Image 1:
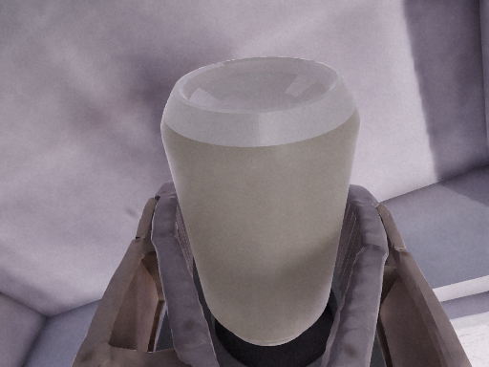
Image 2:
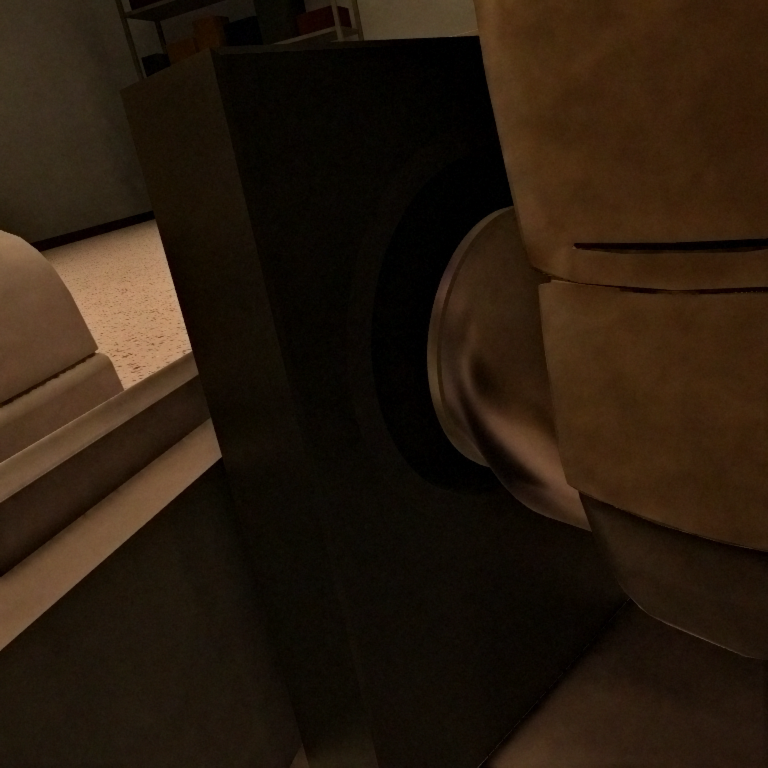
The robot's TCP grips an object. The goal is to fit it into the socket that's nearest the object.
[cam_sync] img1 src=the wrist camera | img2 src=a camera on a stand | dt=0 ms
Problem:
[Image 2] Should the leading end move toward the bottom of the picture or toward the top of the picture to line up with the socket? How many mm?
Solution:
1.7 mm up
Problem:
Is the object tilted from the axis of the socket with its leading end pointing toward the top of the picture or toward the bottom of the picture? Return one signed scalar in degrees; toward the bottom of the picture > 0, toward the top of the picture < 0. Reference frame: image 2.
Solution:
-1.4
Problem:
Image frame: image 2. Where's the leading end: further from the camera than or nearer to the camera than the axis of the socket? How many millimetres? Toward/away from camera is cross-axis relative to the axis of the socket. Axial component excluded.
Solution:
4.6 mm further
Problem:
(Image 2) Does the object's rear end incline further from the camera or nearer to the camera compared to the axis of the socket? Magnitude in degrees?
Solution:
0.6° further
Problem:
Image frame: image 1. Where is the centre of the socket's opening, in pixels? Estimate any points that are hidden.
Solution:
[273, 302]
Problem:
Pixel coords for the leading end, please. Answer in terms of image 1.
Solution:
[266, 296]
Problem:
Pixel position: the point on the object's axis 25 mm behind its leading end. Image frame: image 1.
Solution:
[265, 268]
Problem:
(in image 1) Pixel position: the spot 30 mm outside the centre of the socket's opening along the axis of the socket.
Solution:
[272, 270]
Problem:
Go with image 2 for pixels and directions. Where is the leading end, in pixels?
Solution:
[512, 338]
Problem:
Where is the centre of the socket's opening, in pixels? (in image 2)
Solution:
[496, 329]
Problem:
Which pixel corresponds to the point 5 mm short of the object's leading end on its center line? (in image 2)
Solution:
[532, 341]
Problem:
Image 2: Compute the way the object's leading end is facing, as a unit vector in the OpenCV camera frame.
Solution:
[-0.69, -0.15, 0.71]
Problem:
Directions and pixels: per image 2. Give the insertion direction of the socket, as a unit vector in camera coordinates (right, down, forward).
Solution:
[-0.68, -0.13, 0.72]
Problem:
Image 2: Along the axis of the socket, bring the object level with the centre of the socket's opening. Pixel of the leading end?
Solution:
[508, 338]
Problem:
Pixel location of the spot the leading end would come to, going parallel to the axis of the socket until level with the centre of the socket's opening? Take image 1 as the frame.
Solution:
[266, 297]
